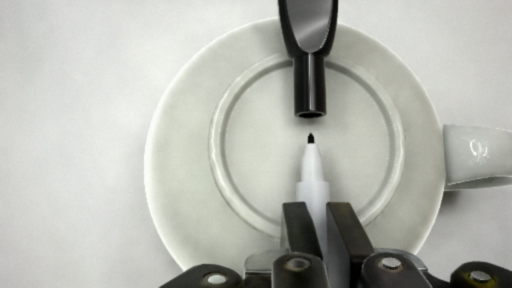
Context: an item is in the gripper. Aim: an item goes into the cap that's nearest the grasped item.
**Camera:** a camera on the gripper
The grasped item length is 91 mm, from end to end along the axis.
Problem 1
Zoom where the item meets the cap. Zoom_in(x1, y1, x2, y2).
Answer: zoom_in(230, 80, 390, 240)
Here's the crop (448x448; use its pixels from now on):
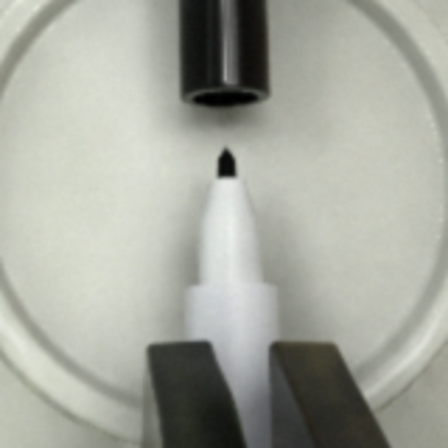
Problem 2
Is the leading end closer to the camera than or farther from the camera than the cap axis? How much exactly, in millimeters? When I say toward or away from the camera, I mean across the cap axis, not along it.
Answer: farther, 2 mm
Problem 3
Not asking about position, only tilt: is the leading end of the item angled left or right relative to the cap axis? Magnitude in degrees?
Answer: 0°
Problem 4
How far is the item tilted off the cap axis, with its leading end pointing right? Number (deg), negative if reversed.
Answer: 0
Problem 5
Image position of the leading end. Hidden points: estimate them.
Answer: (225, 146)
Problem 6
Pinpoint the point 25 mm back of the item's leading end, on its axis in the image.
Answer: (233, 370)
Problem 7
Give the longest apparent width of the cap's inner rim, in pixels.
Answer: 67 px
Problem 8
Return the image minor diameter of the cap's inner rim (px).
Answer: 15 px
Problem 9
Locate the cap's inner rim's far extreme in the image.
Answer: (225, 105)
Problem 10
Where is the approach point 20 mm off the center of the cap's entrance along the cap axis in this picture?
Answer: (230, 277)
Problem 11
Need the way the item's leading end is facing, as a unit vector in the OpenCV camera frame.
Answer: [-0.01, -0.98, 0.20]
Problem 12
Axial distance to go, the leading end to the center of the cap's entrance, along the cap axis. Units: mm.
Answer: 5 mm
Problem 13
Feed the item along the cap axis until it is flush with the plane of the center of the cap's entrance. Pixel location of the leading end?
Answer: (224, 102)
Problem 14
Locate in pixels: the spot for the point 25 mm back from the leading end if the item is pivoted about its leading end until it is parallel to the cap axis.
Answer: (232, 371)
